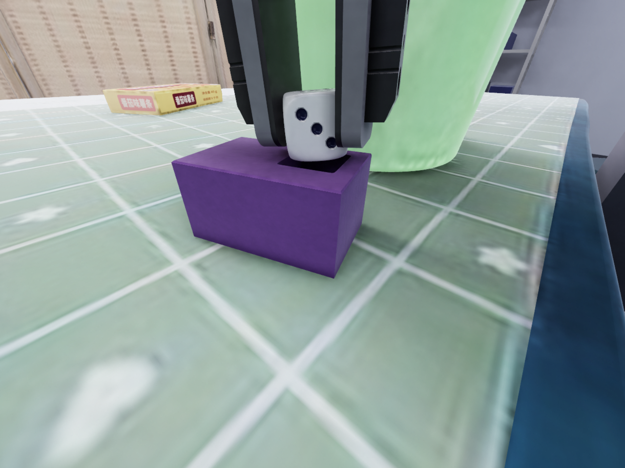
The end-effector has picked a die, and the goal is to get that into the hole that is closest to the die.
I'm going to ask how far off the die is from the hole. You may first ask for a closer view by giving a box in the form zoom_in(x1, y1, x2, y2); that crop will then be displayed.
zoom_in(240, 80, 370, 210)
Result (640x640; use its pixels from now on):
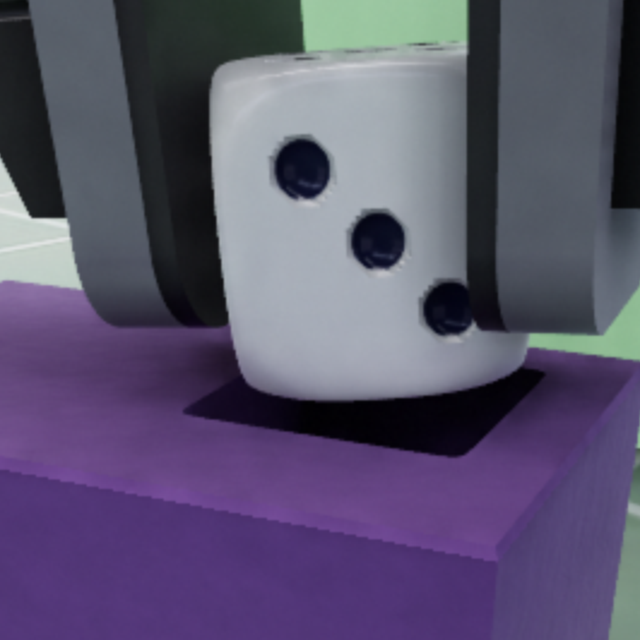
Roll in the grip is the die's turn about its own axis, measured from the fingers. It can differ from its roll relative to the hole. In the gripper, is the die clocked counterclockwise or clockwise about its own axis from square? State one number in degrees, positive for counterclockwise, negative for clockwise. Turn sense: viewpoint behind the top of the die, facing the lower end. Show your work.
Across its lower end, its midline runs from (246, 374) to (519, 356)
Square in the fingers, that would run from (257, 362) to (516, 368)
So it's rolled about 20° counterclockwise
Answer: 20
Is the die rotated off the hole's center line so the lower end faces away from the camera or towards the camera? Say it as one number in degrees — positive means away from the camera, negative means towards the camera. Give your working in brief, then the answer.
Lower end at (382, 365)
10 mm back along its center line: (373, 195)
If it were straight, that would be at (387, 196)
The difference has a component of 1.0 px away from the camera
At about 3.03 px/mm, that's 1.0 / 3.03 = 0.3 mm
Its top leans asin(0.3 / 10) = 2° that way, so its lower end points towards the camera
Answer: -2
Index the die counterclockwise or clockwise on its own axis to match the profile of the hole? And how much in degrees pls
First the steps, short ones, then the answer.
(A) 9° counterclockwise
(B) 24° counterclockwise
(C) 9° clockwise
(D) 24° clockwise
Across its lower end, its midline runs from (246, 374) to (519, 356)
Matched to the hole, that would run from (261, 359) to (514, 371)
So it's rolled about 24° counterclockwise
Answer: D
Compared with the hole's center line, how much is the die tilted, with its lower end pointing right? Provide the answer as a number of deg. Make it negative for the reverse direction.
5
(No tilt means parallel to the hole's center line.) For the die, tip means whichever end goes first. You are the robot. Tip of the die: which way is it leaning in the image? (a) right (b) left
a
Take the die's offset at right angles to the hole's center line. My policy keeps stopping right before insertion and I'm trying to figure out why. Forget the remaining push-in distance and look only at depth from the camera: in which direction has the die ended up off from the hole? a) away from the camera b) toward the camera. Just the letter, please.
a
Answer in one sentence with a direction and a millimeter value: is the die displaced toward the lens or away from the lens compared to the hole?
It is displaced 1.4 mm away from the lens.
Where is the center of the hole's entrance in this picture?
(372, 391)
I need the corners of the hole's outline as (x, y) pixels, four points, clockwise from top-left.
(175, 413), (303, 338), (550, 371), (461, 459)
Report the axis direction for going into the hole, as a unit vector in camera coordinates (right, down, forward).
[-0.01, 0.83, 0.56]
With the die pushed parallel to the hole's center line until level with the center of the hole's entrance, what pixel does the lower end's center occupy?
(382, 384)
